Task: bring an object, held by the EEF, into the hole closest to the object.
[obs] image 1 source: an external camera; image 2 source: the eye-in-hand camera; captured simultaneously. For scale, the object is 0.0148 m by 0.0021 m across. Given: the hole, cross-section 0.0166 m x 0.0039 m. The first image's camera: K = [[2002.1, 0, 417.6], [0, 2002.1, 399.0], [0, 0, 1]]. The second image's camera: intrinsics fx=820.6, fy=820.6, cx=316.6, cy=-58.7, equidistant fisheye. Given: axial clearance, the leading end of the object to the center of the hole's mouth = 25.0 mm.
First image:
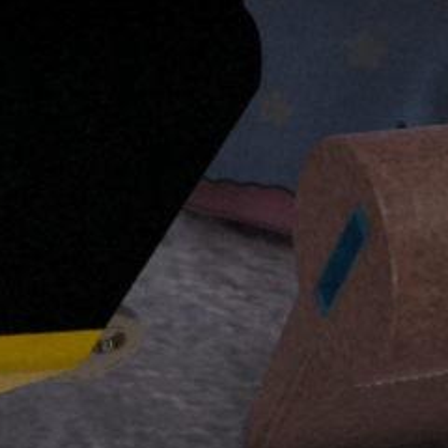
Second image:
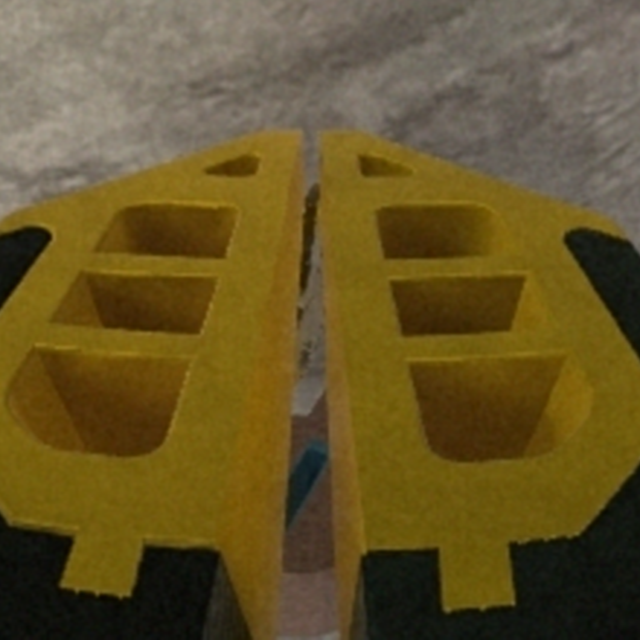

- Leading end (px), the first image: (141, 325)
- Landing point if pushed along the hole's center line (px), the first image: (333, 299)
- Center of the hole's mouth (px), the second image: (295, 490)
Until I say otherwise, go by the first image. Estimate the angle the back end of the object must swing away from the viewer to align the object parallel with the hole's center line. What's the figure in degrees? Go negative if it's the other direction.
-13
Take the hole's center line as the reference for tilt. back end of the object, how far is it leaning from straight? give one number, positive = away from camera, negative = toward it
+13°
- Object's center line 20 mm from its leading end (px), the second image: (309, 262)
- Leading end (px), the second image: (296, 377)
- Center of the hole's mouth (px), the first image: (340, 262)
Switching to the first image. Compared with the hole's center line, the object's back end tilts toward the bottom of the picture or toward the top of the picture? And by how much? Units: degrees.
Down, 8°
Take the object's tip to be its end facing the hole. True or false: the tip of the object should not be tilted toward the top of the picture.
True
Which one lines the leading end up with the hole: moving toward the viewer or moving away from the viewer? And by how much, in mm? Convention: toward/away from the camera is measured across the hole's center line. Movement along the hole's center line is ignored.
Toward, 3.8 mm
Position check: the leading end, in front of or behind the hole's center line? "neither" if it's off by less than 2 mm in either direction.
Behind
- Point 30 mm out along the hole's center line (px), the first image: (103, 292)
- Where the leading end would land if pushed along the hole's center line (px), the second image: (299, 460)
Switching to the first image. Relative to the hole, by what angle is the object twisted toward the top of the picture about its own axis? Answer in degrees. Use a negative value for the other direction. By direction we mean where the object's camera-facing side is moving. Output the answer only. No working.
+4
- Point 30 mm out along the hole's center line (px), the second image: (291, 390)
